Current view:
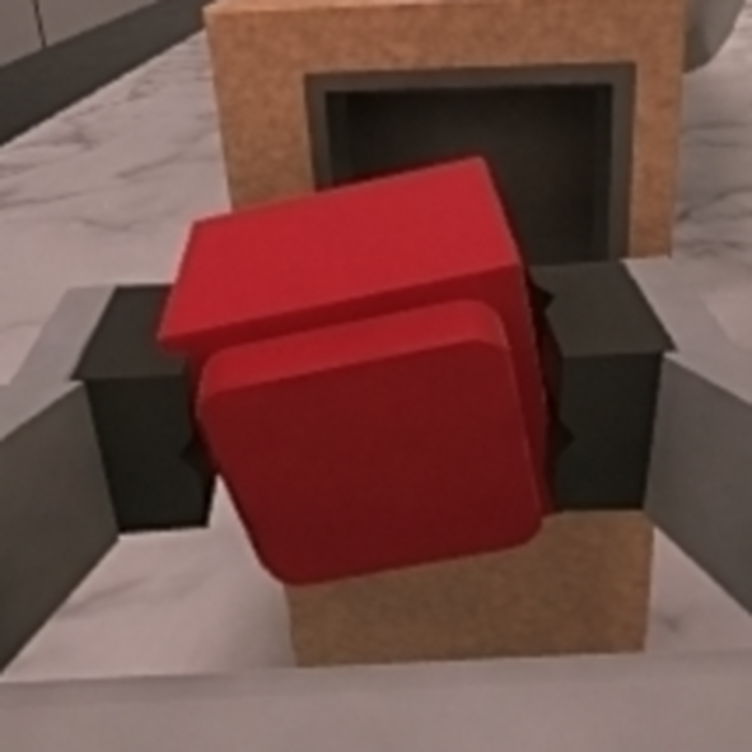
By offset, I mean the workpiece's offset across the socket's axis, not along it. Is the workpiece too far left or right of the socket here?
left
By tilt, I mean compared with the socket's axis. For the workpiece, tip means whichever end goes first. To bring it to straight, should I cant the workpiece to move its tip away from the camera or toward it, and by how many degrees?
Tip away from the camera, 6°
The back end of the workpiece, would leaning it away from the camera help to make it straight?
No
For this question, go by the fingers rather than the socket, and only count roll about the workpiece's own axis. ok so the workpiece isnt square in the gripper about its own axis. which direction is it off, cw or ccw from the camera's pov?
ccw
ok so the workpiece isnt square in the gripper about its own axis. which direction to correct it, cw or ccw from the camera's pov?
cw
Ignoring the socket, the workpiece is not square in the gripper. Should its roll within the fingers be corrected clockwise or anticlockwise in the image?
Clockwise
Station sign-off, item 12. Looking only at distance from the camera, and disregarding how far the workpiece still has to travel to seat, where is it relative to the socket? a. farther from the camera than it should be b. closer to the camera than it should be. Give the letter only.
a
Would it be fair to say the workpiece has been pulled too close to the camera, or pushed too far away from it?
pushed
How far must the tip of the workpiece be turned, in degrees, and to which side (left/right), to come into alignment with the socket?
11 degrees, right
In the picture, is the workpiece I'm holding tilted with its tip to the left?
Yes
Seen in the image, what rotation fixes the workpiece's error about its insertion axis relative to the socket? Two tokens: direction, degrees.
clockwise 9
